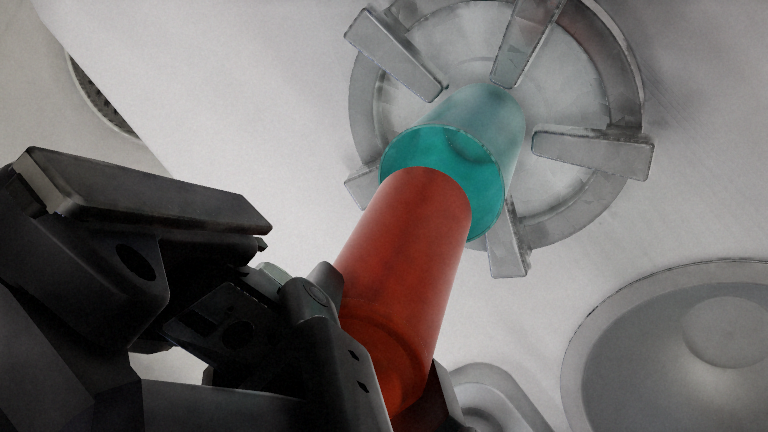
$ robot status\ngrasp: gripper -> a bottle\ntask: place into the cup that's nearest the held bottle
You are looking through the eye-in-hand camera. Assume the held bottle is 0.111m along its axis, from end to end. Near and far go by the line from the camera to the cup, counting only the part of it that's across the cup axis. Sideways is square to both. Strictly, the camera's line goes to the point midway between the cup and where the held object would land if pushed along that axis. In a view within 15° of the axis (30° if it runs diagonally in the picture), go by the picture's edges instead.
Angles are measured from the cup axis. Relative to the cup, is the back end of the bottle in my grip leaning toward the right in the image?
Yes

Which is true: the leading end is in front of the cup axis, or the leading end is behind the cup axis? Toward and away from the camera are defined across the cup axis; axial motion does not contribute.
Behind

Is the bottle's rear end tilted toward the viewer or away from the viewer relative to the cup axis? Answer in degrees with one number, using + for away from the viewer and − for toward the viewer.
-4
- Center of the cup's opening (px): x=439, y=186
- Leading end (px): x=422, y=212
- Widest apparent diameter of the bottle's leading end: 100 px
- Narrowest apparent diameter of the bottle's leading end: 87 px
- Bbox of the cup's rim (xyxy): [380, 127, 501, 242]
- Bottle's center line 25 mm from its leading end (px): x=407, y=247
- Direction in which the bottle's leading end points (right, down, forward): [0.24, -0.45, 0.86]
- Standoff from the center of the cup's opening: 15 mm
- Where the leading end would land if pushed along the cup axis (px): x=434, y=194
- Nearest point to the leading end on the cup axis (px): x=427, y=204
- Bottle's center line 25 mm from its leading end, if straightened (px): x=397, y=246
